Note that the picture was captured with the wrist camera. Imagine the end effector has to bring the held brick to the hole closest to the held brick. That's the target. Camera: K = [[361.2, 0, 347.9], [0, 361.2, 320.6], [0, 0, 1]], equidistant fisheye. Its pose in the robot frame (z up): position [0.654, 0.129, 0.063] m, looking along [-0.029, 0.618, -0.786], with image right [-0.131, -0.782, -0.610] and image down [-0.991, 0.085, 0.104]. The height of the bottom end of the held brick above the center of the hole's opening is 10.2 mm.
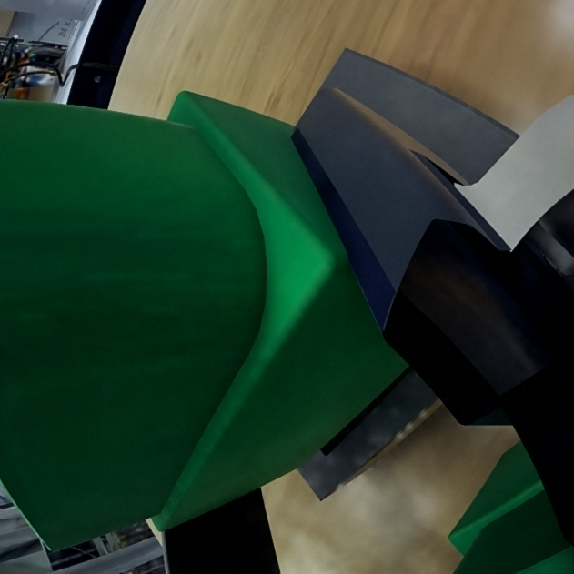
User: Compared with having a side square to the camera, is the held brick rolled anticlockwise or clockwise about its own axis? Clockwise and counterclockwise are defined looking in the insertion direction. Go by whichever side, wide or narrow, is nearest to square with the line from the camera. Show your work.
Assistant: Across its leading end, its midline runs from (288, 280) to (376, 397)
Square to the camera, that would run from (314, 258) to (344, 411)
So it's rolled about 33° anticlockwise
=> anticlockwise
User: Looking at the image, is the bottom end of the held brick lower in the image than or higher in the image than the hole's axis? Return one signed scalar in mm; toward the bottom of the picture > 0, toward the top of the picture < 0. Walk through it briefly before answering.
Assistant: Leading end at (328, 335), hole at (350, 326)
Gap along the axis ≈ 10.2 mm
Pushed straight in, it lands at (359, 328)
Its miss has a component of 3.5 px toward the bottom of the picture
Scale that way ≈ 4.51 px/mm
Offset = 3.5 / 4.51 = 0.8 mm
=> 0.8
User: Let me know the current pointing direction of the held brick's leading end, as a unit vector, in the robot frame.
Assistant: [-0.01, 0.00, -1.00]
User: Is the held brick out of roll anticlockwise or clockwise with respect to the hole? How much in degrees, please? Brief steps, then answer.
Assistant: Across its leading end, its midline runs from (288, 280) to (376, 397)
Matched to the hole, that would run from (286, 283) to (378, 395)
So it's rolled about 3° clockwise
=> clockwise, 3°
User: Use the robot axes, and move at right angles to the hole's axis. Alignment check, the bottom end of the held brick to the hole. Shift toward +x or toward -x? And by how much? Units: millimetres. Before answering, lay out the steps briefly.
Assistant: Move toward the bottom of the picture ≈ -0.8 mm, along [-1.00, -0.08, 0.00]
Move further from the camera ≈ 2.1 mm, along [-0.08, 1.00, 0.00]
x: -0.8 × -1.0 + 2.1 × -0.08 = 0.6 mm
=> +x, 0.6 mm
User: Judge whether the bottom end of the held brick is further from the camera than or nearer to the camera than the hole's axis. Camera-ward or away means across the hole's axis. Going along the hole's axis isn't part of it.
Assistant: nearer
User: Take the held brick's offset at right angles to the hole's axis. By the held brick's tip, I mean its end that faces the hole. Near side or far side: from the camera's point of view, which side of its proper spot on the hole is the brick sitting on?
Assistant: Near side
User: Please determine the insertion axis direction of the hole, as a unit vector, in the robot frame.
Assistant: [0.00, 0.00, -1.00]
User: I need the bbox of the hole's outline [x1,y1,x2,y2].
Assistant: [259, 163, 503, 457]
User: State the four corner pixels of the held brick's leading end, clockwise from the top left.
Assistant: (371, 156), (499, 273), (299, 468), (236, 368)
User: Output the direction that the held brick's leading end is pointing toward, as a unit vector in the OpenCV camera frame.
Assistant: [0.61, -0.10, 0.79]
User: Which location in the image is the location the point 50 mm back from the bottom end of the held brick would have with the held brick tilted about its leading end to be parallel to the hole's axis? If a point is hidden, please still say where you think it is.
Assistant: (55, 388)
